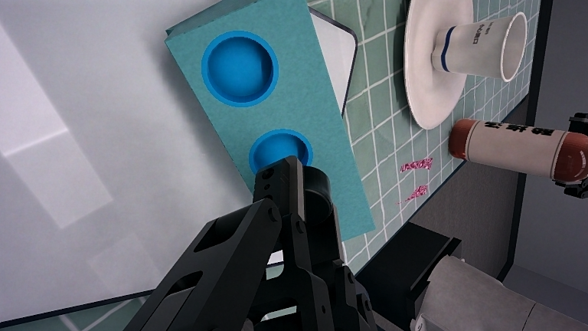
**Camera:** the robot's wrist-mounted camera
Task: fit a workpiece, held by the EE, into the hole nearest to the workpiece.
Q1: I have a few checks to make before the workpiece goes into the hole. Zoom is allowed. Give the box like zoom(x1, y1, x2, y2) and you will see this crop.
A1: zoom(240, 90, 380, 230)
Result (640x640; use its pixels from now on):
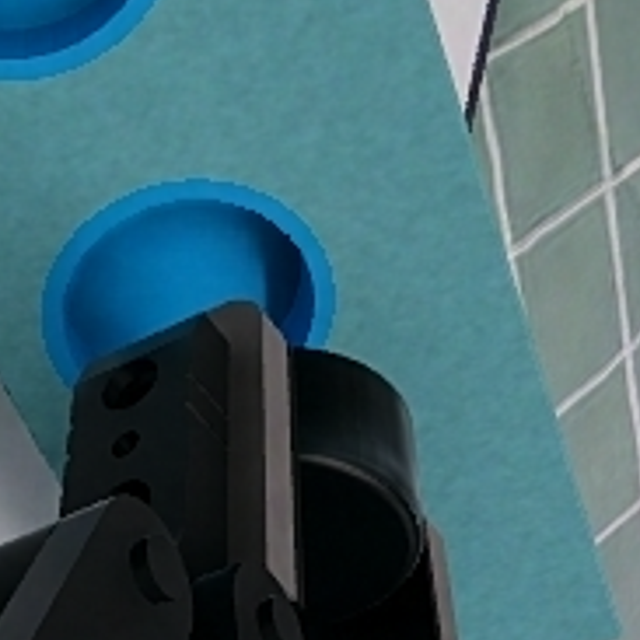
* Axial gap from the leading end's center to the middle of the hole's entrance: 31 mm

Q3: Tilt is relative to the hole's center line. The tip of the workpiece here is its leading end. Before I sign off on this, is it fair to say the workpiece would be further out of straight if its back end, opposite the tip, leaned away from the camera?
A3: Yes
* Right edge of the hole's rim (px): (312, 281)
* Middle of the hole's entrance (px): (189, 313)
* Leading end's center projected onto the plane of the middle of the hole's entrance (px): (241, 305)
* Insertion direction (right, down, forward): [-0.15, -0.53, 0.83]

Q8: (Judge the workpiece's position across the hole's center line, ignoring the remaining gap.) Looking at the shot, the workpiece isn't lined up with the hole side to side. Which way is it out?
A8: Right

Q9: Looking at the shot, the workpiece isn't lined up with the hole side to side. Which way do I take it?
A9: Left
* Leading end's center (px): (280, 440)

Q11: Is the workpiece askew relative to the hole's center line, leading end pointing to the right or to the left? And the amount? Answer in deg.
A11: 10 degrees right

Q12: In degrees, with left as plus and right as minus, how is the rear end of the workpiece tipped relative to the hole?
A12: +10°
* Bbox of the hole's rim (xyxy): [62, 199, 313, 418]
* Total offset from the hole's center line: 7 mm
